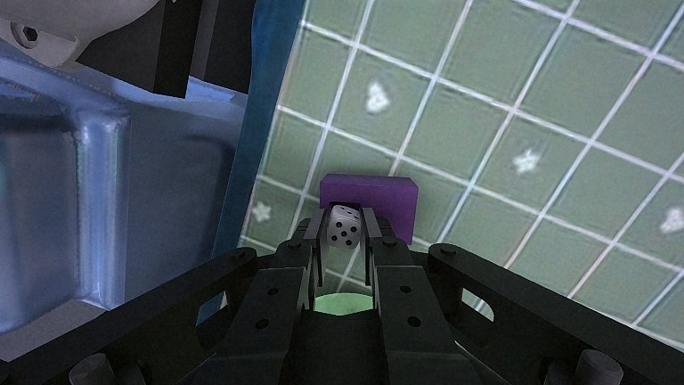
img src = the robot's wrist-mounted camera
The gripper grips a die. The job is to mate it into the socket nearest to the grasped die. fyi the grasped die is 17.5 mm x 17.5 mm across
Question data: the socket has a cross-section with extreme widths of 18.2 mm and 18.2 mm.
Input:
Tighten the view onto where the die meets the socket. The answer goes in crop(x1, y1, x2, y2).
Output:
crop(290, 150, 390, 250)
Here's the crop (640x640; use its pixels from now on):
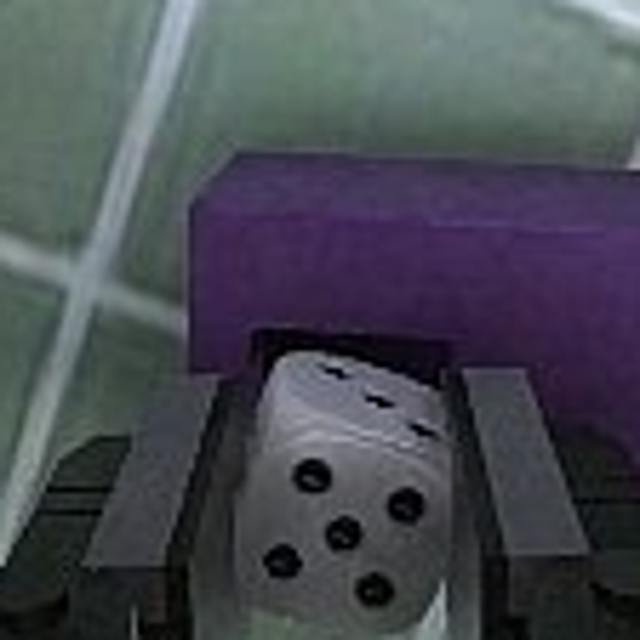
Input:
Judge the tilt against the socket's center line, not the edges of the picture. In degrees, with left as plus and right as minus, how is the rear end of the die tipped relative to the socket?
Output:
-5°
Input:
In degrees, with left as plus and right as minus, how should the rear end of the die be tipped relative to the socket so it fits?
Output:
+5°
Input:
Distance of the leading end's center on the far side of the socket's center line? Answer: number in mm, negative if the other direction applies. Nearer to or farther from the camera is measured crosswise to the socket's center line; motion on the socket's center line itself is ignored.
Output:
1.5
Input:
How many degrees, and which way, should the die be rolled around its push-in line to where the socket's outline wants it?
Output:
16° counterclockwise.
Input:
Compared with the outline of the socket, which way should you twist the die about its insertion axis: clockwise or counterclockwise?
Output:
Twist it counterclockwise.
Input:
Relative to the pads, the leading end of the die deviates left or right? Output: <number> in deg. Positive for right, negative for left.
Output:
0
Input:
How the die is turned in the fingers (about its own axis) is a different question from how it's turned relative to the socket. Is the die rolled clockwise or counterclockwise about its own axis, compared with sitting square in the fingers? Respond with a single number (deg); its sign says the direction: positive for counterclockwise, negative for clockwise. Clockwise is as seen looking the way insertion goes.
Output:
-20
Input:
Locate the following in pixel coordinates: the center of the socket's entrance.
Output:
[347, 430]
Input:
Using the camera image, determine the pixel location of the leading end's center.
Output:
[345, 451]
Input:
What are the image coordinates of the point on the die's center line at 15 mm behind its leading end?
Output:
[344, 522]
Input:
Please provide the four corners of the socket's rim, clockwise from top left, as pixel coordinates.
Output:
[248, 327], [455, 340], [444, 530], [244, 515]
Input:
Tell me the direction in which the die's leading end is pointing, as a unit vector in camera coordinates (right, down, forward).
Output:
[0.01, -0.26, 0.96]
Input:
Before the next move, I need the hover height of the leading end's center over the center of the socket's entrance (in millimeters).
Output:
1.2 mm
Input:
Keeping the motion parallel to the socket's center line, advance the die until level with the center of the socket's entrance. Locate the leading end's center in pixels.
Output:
[346, 446]
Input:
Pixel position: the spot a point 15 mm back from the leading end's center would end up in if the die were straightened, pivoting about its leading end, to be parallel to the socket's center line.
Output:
[328, 521]
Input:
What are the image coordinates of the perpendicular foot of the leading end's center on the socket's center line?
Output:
[346, 435]
